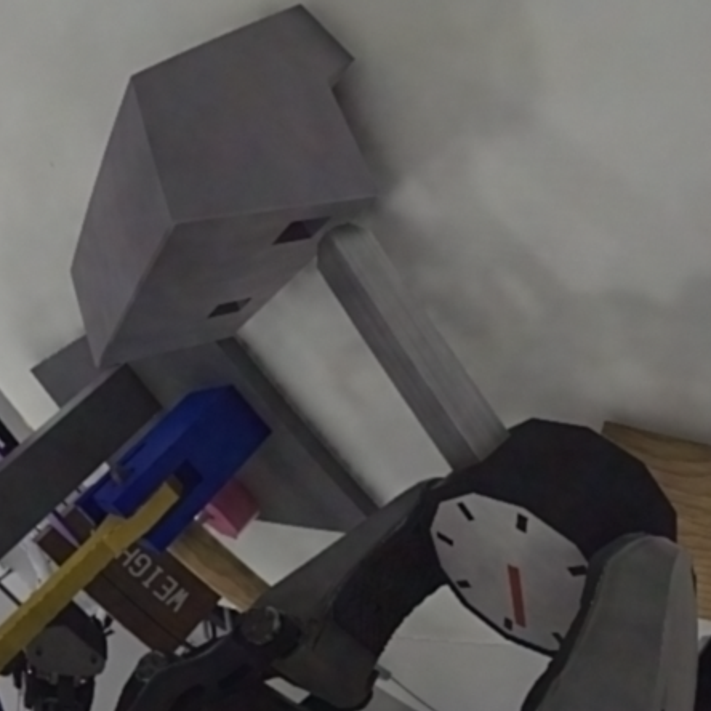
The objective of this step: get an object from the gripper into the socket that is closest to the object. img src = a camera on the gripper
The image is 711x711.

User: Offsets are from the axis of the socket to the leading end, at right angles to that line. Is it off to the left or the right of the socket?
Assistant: right
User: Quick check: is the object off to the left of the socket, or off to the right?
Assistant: It's off to the right.
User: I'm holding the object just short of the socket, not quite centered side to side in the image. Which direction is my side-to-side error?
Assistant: Rightward.
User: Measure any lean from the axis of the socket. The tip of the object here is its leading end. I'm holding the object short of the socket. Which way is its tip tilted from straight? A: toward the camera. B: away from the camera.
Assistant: A
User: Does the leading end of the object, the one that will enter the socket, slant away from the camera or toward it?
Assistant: toward
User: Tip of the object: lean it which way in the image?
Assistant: Right
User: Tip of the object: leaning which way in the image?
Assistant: Left
